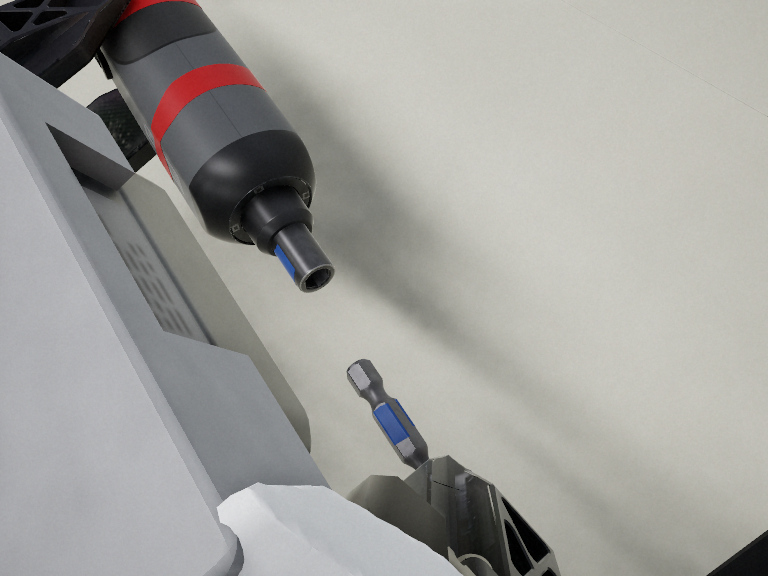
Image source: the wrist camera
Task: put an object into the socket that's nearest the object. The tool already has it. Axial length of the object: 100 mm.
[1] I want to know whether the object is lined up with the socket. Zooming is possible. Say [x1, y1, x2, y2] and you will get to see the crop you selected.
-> [260, 230, 520, 490]
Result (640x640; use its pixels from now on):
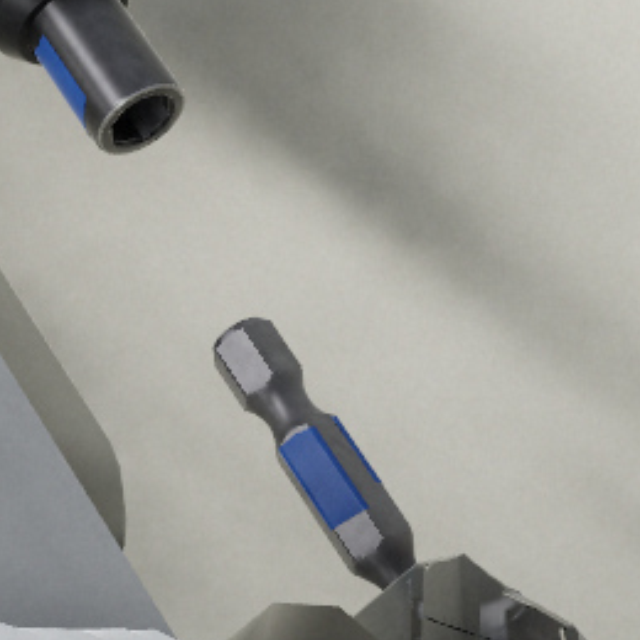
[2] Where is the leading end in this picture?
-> (236, 334)
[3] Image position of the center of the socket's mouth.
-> (142, 120)
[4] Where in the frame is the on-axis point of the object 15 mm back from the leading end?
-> (319, 457)
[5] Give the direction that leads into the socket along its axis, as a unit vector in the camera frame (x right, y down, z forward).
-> [-0.53, -0.72, 0.45]
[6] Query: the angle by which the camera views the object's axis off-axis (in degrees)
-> 68 degrees
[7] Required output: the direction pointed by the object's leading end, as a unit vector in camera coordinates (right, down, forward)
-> [-0.53, -0.73, 0.43]
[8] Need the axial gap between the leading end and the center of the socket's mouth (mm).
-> 22.7 mm
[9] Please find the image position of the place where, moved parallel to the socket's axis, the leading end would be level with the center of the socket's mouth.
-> (122, 164)
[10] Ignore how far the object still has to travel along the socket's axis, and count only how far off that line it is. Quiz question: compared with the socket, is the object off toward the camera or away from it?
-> Away from it
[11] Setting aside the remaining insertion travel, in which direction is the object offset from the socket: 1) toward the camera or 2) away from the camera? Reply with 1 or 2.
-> 2
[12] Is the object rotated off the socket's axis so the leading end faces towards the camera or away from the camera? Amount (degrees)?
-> Towards, 1 degree
